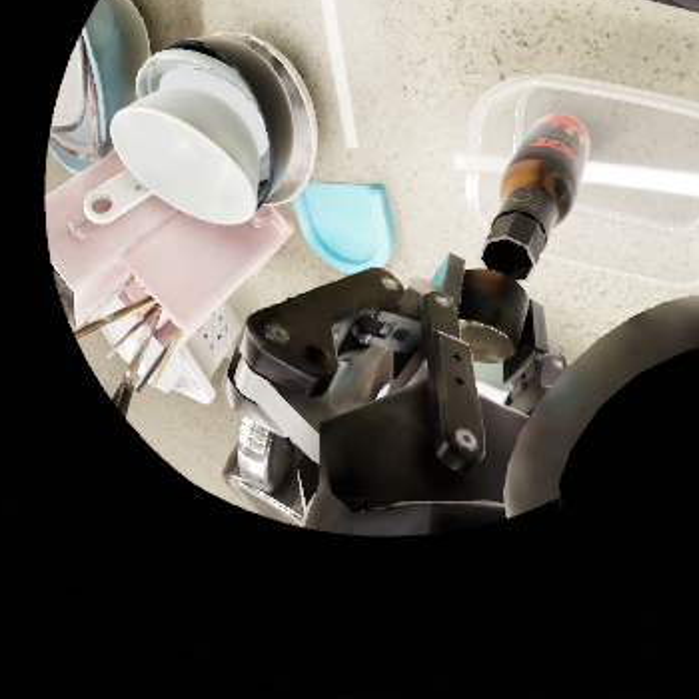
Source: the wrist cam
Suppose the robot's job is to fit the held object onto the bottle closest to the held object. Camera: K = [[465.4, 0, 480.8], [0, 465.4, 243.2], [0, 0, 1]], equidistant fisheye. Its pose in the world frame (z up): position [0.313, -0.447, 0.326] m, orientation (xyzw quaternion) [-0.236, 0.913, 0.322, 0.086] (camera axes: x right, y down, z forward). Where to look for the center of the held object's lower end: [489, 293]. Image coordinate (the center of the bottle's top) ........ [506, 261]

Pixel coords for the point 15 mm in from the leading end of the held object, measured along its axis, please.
[480, 322]
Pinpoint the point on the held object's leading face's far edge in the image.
[479, 312]
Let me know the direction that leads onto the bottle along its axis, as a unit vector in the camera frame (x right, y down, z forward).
[0.31, -0.55, 0.78]
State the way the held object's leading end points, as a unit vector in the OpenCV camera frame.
[0.27, -0.72, 0.64]
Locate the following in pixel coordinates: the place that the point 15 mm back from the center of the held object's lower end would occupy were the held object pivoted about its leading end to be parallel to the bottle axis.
[478, 317]
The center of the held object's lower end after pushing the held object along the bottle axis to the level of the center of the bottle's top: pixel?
[506, 257]
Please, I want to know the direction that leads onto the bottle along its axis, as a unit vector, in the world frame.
[0.00, 0.00, -1.00]
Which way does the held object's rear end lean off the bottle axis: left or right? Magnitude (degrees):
6° right
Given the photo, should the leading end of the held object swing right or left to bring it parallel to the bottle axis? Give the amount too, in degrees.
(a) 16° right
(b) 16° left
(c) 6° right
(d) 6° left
c
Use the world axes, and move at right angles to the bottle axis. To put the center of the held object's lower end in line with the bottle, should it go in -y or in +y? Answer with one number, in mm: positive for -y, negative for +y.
-2.2
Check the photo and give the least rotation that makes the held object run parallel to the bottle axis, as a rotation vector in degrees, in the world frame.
[11, 7, 0]
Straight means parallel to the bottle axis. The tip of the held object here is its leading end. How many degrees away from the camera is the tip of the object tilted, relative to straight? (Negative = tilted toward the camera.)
-12°
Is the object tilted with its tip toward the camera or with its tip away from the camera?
It's tilted 12° with its tip toward the camera.
